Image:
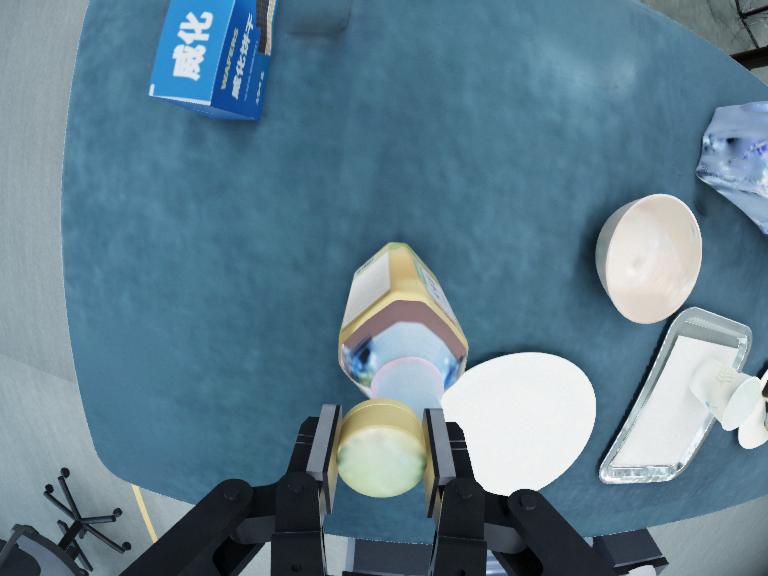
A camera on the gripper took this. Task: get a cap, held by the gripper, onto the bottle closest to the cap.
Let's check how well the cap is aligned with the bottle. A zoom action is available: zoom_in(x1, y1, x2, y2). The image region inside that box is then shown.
zoom_in(260, 320, 450, 510)
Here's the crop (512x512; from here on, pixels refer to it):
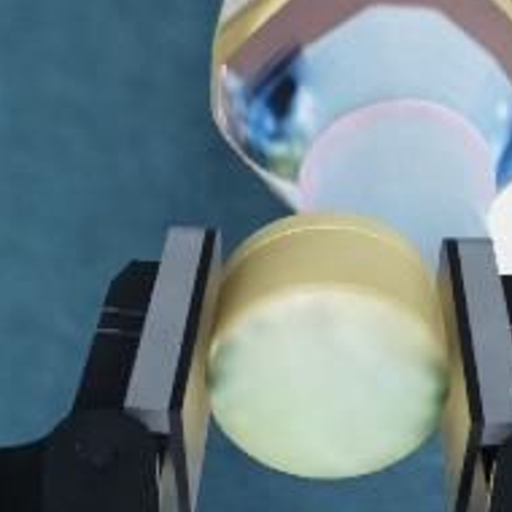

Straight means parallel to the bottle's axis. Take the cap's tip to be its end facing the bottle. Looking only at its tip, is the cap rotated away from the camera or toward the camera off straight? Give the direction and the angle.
Away from the camera, 7°

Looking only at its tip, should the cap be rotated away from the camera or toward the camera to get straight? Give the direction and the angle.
Toward the camera, 7°

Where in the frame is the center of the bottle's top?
[405, 254]

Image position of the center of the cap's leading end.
[327, 307]

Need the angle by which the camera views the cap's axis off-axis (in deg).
32

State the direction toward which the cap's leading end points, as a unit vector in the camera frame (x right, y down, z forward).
[0.00, -0.17, 0.99]

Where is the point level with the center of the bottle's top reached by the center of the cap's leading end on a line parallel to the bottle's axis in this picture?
[328, 255]

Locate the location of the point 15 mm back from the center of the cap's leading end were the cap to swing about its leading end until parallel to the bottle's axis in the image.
[326, 375]
